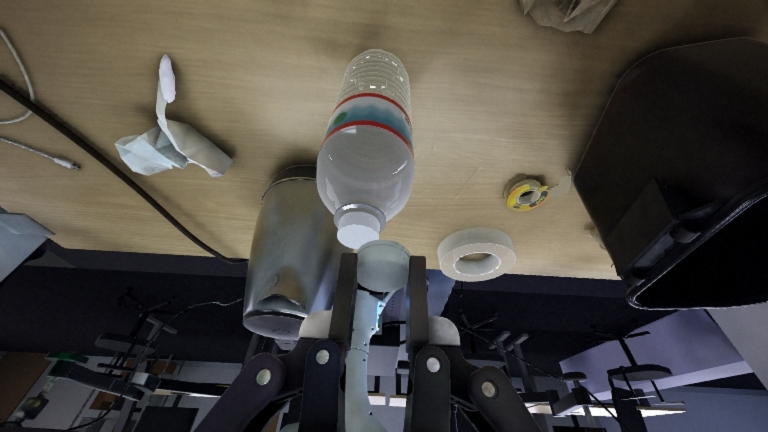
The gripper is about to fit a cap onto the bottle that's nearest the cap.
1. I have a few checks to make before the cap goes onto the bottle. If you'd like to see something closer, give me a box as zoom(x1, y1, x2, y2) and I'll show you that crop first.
zoom(300, 180, 450, 330)
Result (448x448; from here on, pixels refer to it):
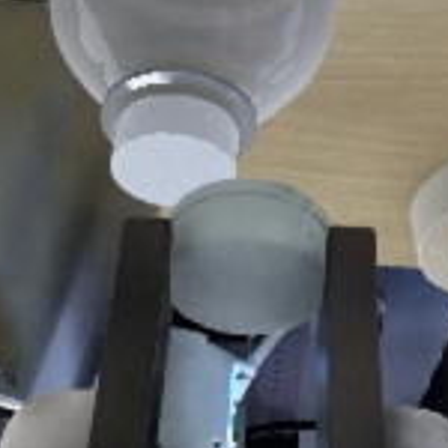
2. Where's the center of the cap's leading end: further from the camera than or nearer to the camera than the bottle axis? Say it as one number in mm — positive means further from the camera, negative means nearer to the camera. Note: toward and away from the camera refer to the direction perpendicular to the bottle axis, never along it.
0.8
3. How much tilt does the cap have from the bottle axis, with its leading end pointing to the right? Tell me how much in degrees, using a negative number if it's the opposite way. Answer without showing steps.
1
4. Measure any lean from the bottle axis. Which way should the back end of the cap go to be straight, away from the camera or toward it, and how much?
Away from the camera, 8 degrees.
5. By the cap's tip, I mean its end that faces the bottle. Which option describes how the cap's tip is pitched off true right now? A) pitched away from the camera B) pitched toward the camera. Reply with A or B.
A
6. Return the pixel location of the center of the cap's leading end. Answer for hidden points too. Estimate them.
(248, 234)
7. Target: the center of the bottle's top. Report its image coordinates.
(173, 173)
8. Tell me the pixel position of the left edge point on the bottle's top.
(109, 168)
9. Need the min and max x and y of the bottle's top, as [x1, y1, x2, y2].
[111, 133, 235, 208]
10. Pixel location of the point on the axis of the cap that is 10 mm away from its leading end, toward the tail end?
(246, 283)
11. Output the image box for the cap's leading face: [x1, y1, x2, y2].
[166, 177, 332, 284]
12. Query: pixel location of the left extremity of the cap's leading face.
(166, 226)
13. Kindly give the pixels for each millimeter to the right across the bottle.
5.7
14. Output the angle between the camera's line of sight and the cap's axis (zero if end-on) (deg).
50°
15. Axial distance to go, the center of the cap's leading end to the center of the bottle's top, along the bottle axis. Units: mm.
10.8 mm
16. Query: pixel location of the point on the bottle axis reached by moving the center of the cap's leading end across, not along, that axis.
(166, 225)
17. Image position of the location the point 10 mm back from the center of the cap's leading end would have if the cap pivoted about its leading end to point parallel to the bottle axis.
(246, 287)
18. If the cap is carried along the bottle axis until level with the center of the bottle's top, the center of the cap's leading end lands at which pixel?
(251, 181)
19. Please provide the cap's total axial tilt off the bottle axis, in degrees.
8°
